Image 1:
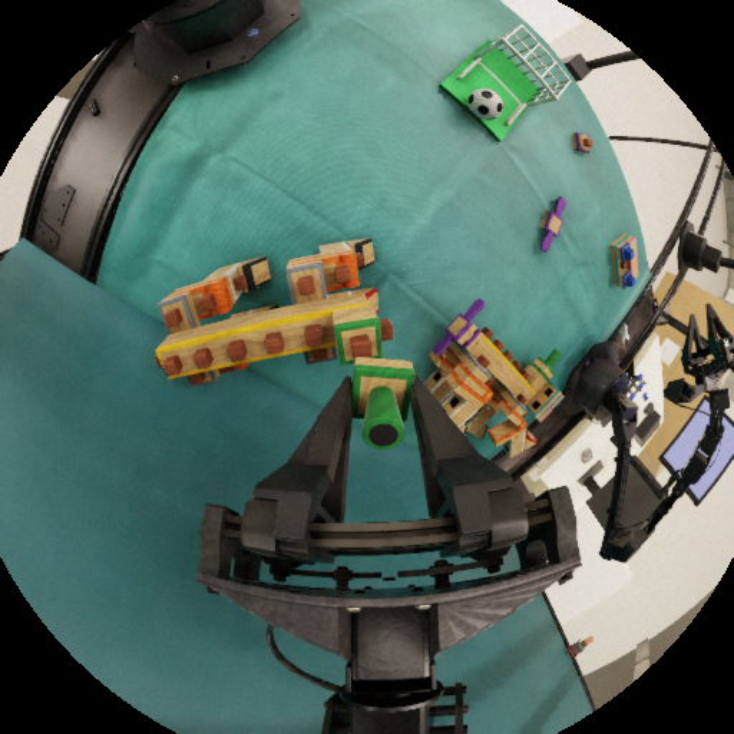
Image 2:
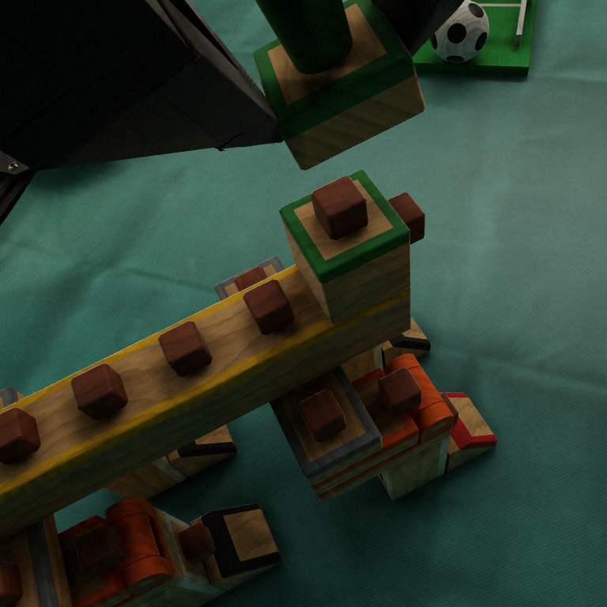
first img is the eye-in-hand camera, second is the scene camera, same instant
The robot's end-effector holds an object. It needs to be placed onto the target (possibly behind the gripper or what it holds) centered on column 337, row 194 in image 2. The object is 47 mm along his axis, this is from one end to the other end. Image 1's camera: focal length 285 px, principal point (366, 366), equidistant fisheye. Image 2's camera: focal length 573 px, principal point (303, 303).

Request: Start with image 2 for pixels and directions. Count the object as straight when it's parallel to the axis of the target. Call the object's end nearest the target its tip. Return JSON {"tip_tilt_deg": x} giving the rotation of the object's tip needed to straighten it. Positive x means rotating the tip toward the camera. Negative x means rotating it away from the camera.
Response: {"tip_tilt_deg": -3}
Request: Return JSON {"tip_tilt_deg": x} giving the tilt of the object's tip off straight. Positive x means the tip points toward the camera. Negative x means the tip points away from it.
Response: {"tip_tilt_deg": 3}
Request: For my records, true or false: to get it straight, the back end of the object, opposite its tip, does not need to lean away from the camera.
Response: True
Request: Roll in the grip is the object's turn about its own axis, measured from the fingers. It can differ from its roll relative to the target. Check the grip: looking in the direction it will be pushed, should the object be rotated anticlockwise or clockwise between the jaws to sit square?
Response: It should be rotated anticlockwise between the jaws.
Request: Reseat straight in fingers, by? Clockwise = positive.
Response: -9°
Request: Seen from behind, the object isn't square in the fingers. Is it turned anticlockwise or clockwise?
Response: clockwise
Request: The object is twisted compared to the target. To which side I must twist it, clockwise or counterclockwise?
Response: Counterclockwise
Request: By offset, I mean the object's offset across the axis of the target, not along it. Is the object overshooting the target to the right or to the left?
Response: right
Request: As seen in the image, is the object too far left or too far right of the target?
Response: Too far right
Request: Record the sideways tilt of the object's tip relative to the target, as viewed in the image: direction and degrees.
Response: Right, 13°
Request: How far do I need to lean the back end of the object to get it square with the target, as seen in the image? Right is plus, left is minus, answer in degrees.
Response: 13°
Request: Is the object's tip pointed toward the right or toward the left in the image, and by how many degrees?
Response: Toward the right, 13°
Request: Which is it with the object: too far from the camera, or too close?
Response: Too close to the camera, 2 mm.
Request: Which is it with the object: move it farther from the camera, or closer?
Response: Move it farther from the camera, 2 mm.
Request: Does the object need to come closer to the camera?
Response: No.
